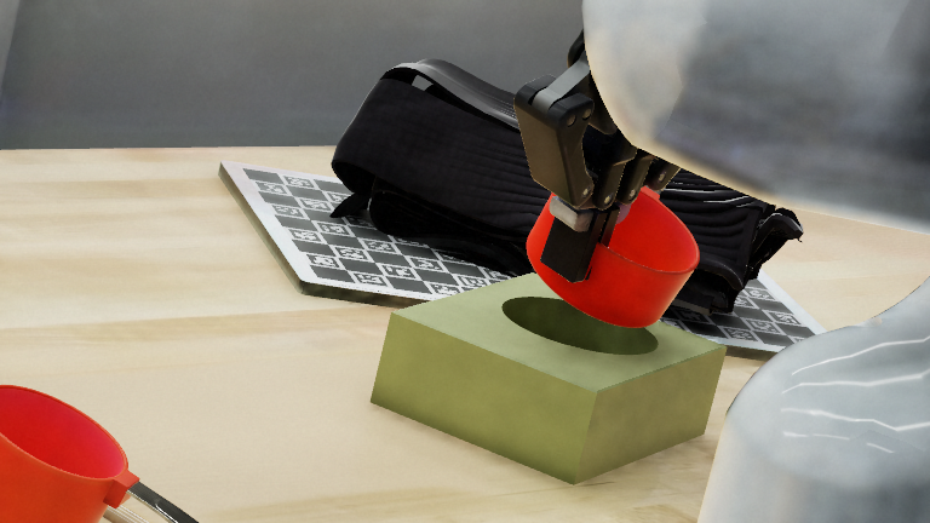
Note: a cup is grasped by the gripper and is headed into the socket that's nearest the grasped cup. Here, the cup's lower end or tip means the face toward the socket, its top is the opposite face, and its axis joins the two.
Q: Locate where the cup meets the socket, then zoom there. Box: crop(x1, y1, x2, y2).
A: crop(420, 140, 720, 440)
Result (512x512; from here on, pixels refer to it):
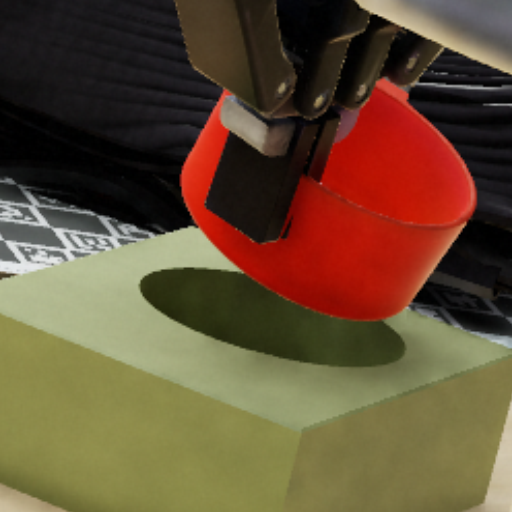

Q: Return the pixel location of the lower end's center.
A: (293, 239)

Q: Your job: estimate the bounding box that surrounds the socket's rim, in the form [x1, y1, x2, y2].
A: [139, 267, 405, 367]

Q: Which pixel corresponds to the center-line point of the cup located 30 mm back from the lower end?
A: (347, 152)

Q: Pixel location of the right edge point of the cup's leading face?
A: (406, 300)

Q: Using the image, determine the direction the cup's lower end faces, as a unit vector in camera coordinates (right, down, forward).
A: [-0.46, 0.76, 0.46]

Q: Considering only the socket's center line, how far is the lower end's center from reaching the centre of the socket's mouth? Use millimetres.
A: 20 mm

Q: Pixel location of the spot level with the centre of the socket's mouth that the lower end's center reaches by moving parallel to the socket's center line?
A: (276, 308)

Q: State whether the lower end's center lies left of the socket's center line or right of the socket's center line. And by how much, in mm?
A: 0 mm

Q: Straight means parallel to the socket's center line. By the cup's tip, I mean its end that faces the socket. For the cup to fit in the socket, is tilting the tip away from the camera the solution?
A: No

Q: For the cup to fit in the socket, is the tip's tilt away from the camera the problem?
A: Yes

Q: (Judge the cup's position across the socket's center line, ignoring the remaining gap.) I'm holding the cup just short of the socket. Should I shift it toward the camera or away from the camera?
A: I should shift it toward the camera.

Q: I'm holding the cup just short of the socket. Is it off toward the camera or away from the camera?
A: It's off away from the camera.

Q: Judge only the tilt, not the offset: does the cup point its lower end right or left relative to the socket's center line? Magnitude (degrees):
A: left, 16°

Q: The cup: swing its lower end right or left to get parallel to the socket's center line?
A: right
